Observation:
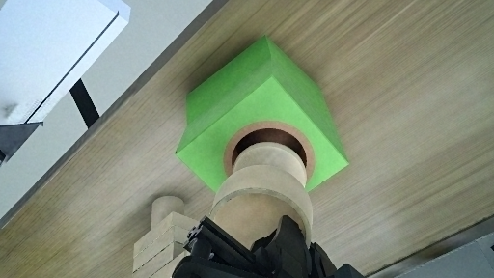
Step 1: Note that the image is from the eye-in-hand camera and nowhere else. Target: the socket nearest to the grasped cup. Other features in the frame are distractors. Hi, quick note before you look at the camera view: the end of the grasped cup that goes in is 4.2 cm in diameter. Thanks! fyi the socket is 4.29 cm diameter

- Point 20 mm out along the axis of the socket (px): (269, 180)
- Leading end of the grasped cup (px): (269, 175)
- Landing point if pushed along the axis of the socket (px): (269, 171)
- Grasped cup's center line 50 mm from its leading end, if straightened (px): (269, 231)
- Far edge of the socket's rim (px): (269, 194)
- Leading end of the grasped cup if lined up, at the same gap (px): (269, 166)
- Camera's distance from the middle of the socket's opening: 23.4 cm
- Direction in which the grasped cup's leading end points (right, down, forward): [0.13, -0.38, 0.92]
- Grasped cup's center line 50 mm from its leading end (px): (260, 225)
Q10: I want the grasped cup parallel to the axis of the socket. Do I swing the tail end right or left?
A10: Right
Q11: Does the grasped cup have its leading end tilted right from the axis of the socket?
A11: Yes
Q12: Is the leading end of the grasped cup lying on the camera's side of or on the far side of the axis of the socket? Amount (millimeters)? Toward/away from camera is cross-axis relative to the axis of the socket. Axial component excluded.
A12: Far side, 6.0 mm
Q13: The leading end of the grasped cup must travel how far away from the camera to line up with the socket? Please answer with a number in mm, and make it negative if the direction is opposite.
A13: -6.0
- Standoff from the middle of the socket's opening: 4.3 mm
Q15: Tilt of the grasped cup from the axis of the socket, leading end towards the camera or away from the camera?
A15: Away
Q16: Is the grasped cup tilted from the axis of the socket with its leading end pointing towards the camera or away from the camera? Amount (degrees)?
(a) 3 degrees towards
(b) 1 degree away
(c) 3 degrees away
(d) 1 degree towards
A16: c
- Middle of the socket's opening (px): (268, 162)
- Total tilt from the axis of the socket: 6 degrees
